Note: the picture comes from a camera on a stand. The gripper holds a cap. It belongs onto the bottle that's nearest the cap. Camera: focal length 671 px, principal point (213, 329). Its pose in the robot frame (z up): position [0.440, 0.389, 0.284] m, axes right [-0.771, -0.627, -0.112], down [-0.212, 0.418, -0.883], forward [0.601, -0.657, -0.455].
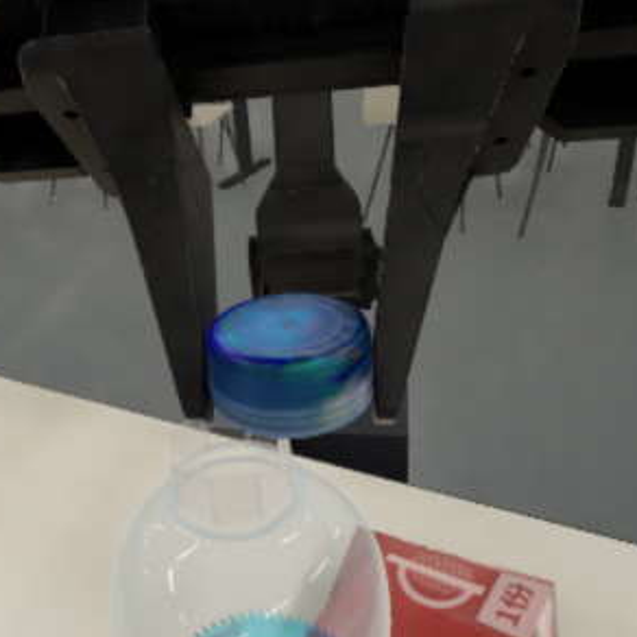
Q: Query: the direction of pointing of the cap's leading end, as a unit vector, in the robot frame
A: [-0.01, 0.00, -1.00]
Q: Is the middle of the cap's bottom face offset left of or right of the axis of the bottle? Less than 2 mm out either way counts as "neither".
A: right
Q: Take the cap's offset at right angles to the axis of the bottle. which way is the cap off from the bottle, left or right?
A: right
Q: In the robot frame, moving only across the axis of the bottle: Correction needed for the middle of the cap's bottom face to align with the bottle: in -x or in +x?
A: +x
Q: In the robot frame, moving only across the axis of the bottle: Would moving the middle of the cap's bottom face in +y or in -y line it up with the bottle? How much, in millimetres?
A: +y, 7.2 mm
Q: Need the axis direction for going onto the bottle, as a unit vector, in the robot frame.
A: [0.00, 0.00, -1.00]
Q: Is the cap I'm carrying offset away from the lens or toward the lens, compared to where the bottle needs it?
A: It's offset toward the lens.
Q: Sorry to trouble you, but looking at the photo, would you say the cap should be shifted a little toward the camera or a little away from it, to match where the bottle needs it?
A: away
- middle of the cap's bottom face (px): (291, 391)
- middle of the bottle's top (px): (227, 439)
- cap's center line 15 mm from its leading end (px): (286, 326)
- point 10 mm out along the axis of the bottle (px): (222, 401)
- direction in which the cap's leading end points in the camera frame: [0.12, 0.89, 0.45]
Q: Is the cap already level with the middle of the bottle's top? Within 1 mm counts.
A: no
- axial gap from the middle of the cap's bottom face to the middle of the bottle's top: 12.3 mm
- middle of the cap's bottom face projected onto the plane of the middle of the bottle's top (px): (294, 440)
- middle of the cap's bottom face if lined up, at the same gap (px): (220, 391)
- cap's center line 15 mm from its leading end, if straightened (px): (286, 326)
